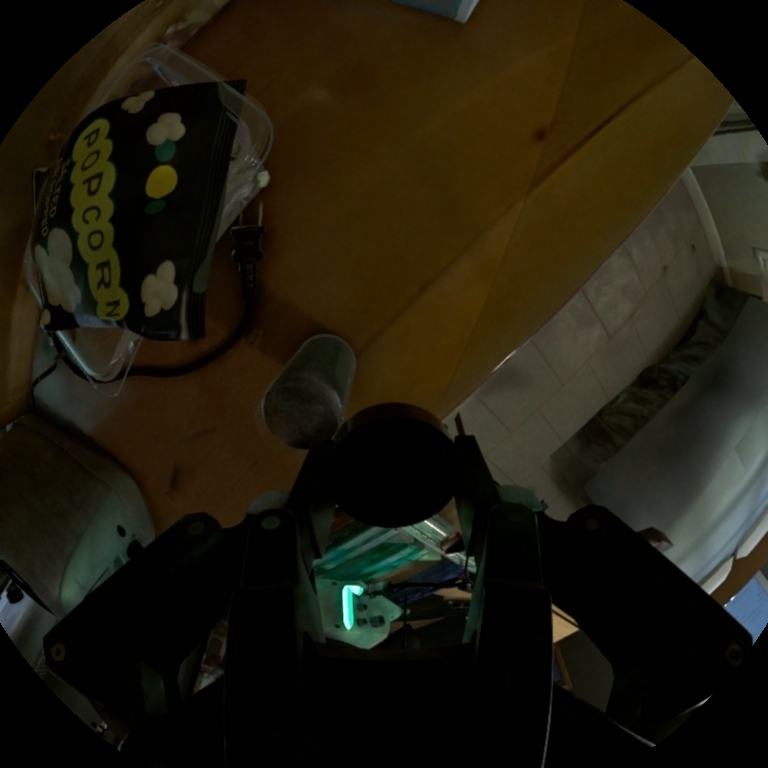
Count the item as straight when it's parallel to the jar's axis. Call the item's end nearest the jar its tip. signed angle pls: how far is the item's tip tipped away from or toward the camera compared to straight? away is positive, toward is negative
+5°
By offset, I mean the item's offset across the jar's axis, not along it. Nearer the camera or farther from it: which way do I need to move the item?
Farther from it.
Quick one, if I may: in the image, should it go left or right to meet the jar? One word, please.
left
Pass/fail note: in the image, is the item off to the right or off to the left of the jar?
Off to the right
